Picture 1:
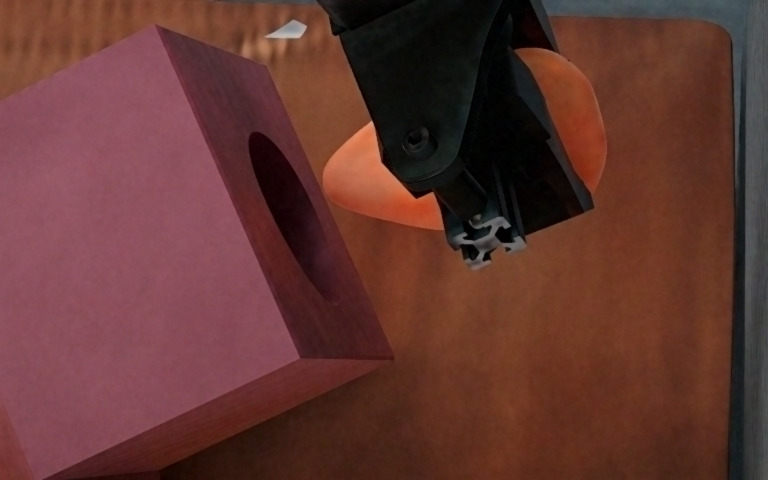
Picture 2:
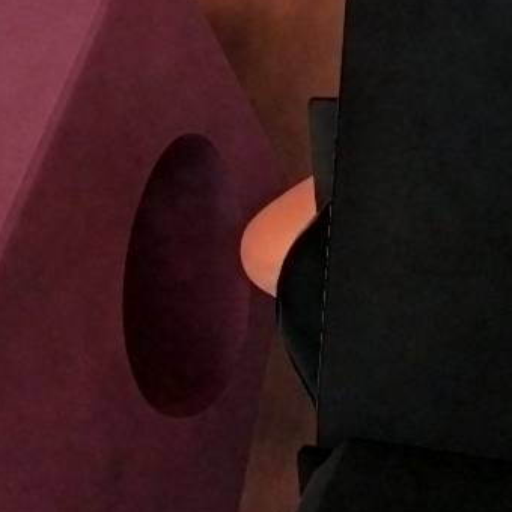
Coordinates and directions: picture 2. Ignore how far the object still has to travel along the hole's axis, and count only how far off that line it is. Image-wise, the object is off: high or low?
High
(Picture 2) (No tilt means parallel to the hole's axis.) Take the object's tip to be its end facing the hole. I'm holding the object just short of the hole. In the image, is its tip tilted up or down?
Down
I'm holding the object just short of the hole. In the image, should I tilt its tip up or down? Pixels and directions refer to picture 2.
Up
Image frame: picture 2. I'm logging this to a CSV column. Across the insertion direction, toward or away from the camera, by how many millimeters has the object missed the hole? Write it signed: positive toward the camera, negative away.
1.8
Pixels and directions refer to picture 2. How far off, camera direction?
1.8 mm too close to the camera.
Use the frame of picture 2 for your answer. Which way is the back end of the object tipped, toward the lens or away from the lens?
Away from the lens
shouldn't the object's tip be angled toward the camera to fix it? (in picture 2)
no
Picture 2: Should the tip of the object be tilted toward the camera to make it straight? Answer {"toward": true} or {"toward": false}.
{"toward": false}
